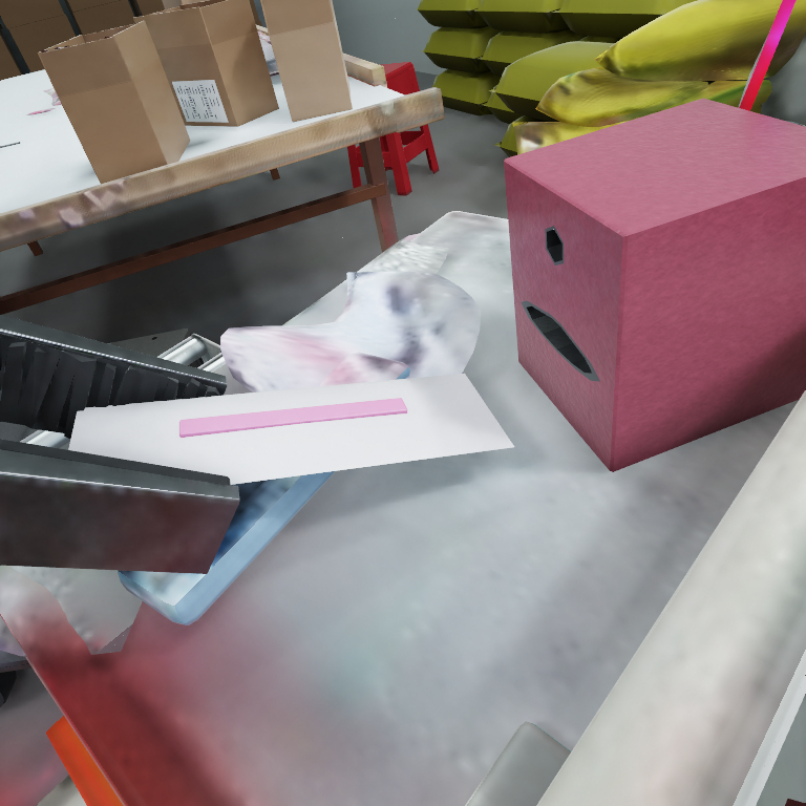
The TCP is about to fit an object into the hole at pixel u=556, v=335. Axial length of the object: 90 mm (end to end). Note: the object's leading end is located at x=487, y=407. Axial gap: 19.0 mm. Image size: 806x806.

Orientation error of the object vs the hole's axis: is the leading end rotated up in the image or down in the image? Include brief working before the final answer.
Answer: Leading end at x=487, y=407
50 mm back along its center line: x=275, y=430
If it were straight, that would be at x=286, y=479
The difference has a component of 49.6 px up in the image
At about 4.51 px/mm, that's 49.6 / 4.51 = 11.0 mm
Its rear end leans asin(11.0 / 50) = 13° that way, so its leading end points down in the image
Final answer: Down

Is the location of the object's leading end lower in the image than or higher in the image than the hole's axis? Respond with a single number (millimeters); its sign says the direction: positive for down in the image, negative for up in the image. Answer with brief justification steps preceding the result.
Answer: Leading end at x=487, y=407, hole at x=556, y=335
Gap along the axis ≈ 19.0 mm
Pushed straight in, it lands at x=560, y=381
Its miss has a component of 44.2 px down in the image
Scale that way ≈ 4.23 px/mm
Offset = 44.2 / 4.23 = 10.4 mm
Final answer: 10.4

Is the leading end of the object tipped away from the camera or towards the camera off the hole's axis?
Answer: Away

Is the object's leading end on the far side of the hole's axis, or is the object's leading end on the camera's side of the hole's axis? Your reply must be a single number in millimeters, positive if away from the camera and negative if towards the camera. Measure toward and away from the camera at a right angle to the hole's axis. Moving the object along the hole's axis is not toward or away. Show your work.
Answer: Leading end at x=487, y=407, hole at x=556, y=335
Gap along the axis ≈ 19.0 mm
Pushed straight in, it lands at x=560, y=381
Its miss has a component of 11.9 px away from the camera
Scale that way ≈ 1.63 px/mm
Offset = 11.9 / 1.63 = 7.3 mm
Final answer: 7.3
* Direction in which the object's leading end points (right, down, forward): [0.95, -0.10, 0.28]
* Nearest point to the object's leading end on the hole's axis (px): x=480, y=362
